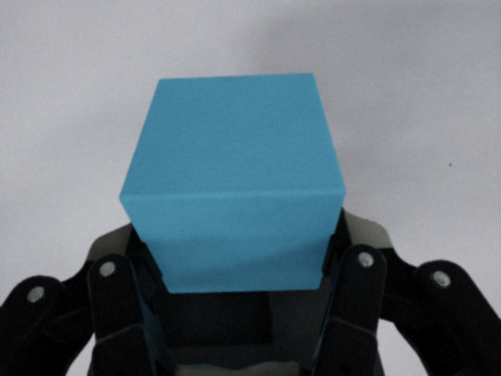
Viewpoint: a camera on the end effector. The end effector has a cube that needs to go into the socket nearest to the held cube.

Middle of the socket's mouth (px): (204, 275)
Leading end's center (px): (243, 229)
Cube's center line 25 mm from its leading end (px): (240, 193)
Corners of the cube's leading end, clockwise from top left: (186, 182), (301, 178), (319, 290), (168, 294)
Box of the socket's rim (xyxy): [122, 220, 274, 348]
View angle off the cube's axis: 34°
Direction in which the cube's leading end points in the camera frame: [0.04, 0.66, 0.75]
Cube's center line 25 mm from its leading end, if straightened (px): (241, 192)
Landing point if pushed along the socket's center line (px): (245, 253)
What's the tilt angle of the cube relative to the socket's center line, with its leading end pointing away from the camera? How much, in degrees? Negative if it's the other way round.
1
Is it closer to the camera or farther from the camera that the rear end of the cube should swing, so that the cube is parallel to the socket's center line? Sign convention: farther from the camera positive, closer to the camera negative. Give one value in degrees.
1
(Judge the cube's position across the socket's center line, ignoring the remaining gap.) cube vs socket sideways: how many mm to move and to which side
21.9 mm, left
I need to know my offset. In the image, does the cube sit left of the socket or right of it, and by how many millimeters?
Right of it, 21.9 mm
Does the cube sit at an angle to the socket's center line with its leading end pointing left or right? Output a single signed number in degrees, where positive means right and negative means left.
1
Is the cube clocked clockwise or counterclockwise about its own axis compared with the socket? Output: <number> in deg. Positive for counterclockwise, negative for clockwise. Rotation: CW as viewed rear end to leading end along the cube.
-1
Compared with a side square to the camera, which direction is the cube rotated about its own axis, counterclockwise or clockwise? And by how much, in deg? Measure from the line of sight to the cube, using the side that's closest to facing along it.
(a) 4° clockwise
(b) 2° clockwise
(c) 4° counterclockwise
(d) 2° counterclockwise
a
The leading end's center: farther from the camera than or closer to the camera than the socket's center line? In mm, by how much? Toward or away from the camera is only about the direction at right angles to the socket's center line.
7.7 mm farther
